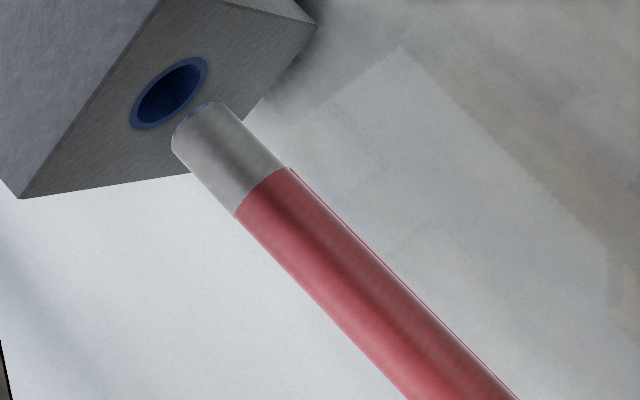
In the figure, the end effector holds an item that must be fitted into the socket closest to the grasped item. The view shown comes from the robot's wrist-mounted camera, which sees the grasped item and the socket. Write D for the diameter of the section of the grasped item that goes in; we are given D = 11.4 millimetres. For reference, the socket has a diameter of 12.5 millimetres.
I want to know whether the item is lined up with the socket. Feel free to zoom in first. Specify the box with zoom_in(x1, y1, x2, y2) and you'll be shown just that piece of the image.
zoom_in(50, 0, 400, 350)
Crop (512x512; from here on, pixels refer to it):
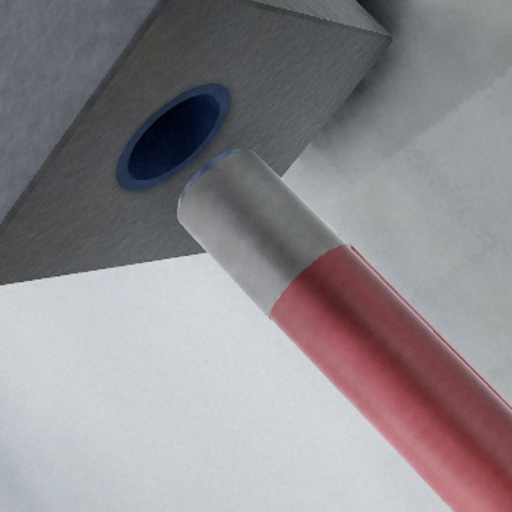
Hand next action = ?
Move the item 3 mm closer to the camera. Then push it straight in.
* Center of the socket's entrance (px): (174, 138)
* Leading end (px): (211, 181)
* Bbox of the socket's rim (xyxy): [127, 94, 220, 180]
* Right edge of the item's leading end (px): (248, 146)
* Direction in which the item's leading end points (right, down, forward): [-0.69, -0.70, 0.18]
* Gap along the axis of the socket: 5 mm
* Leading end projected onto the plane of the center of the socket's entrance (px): (180, 148)
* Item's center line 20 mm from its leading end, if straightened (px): (332, 311)
